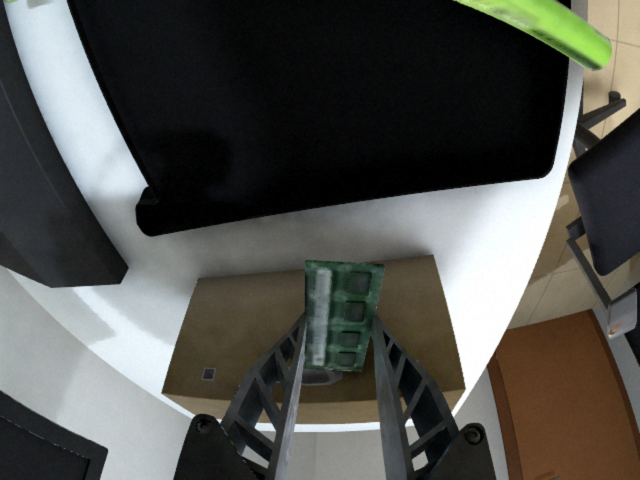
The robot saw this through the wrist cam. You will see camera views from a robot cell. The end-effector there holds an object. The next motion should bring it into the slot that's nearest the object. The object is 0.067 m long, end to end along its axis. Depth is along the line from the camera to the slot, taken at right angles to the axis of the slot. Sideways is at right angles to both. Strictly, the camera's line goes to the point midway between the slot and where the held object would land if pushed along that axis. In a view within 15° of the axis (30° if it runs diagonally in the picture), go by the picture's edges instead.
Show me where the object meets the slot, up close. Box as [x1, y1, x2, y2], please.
[240, 230, 440, 430]
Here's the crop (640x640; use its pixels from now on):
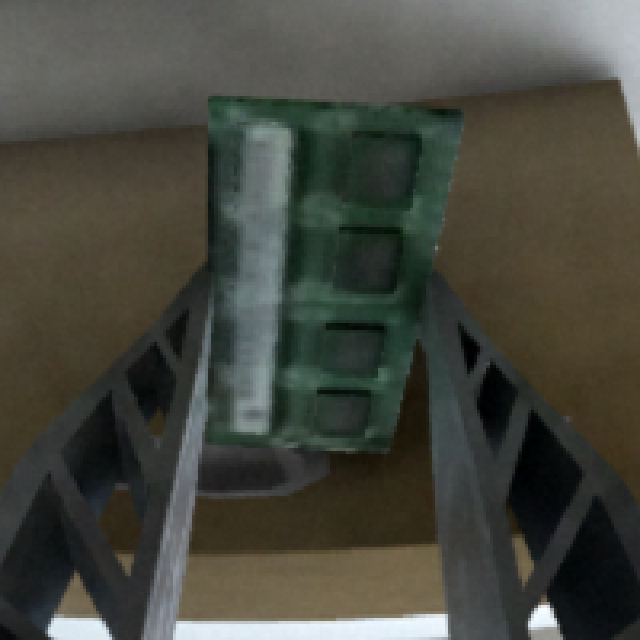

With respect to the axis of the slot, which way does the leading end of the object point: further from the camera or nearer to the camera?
nearer

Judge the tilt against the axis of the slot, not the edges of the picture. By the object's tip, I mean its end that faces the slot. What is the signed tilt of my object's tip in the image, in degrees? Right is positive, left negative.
-16°

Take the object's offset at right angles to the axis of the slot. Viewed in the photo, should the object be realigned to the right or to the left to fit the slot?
Left

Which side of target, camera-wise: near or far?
Near.

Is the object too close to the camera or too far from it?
Too close

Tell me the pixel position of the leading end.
(297, 447)

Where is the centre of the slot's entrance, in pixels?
(200, 466)

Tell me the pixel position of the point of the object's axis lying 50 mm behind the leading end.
(325, 216)

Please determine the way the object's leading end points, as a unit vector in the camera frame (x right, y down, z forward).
[-0.04, 0.84, 0.54]

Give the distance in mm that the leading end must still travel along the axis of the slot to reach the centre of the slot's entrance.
5.6 mm

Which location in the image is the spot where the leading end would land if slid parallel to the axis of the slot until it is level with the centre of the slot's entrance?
(302, 460)

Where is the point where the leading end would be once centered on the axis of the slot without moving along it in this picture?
(192, 453)
